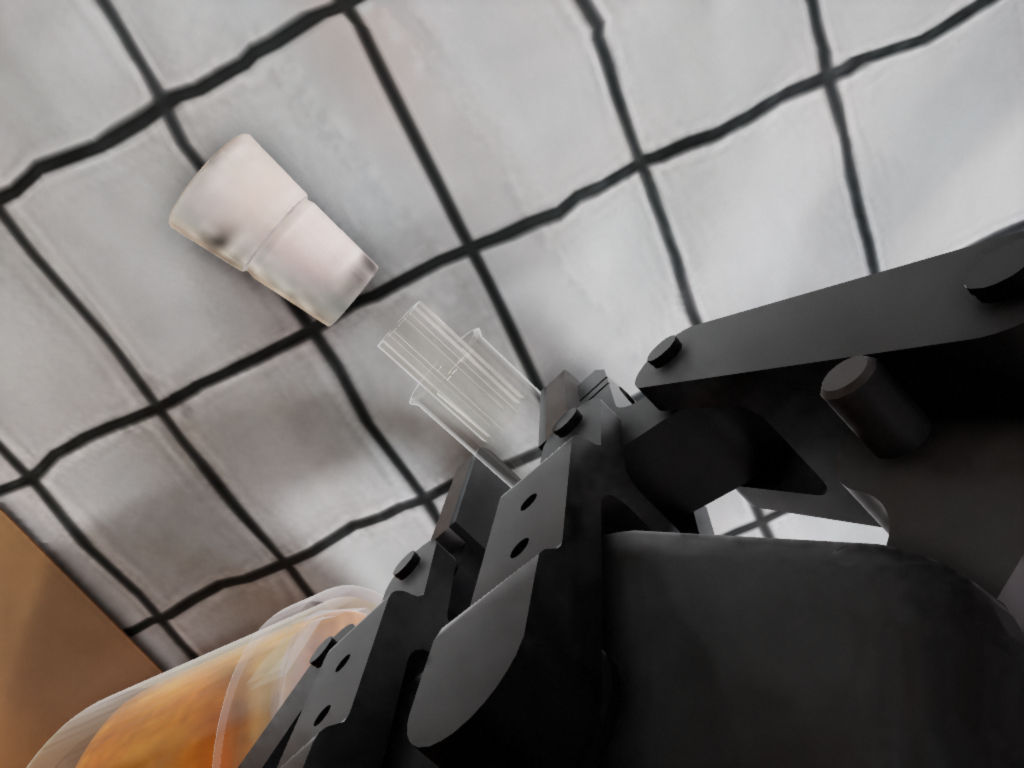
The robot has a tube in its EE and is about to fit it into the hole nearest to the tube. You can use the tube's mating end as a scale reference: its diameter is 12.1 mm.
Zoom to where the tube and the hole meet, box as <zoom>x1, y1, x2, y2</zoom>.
<zoom>310, 230, 590, 510</zoom>
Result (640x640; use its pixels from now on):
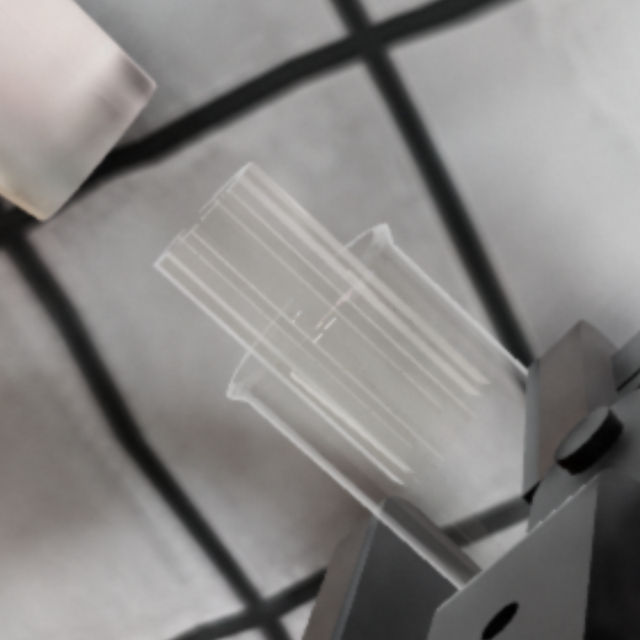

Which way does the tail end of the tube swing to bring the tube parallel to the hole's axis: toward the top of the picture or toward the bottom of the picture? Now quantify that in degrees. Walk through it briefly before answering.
Leading end at (202, 213)
30 mm back along its center line: (447, 437)
If it were straight, that would be at (454, 419)
The difference has a component of 18.6 px toward the bottom of the picture
At about 10.82 px/mm, that's 18.6 / 10.82 = 1.7 mm
Its tail end leans asin(1.7 / 30) = 3° that way, so its leading end points toward the top of the picture
Final answer: Up, 3 degrees

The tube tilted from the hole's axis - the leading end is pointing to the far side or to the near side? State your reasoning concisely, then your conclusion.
Leading end at (202, 213)
30 mm back along its center line: (447, 437)
If it were straight, that would be at (454, 419)
The difference has a component of 7.2 px to the near side
At about 3.49 px/mm, that's 7.2 / 3.49 = 2.1 mm
Its tail end leans asin(2.1 / 30) = 4° that way, so its leading end points to the far side
Final answer: Far side

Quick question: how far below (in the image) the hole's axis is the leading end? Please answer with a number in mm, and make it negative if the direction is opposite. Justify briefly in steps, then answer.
Leading end at (202, 213), hole at (101, 154)
Gap along the axis ≈ 10.0 mm
Pushed straight in, it lands at (110, 138)
Its miss has a component of 17.8 px toward the top of the picture
Scale that way ≈ 11.87 px/mm
Offset = 17.8 / 11.87 = 1.5 mm
Final answer: -1.5

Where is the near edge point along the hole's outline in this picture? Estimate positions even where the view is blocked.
(104, 157)

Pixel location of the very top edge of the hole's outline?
(152, 92)

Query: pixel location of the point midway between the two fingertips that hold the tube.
(536, 527)

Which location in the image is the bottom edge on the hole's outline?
(49, 216)

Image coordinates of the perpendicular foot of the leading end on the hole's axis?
(195, 230)
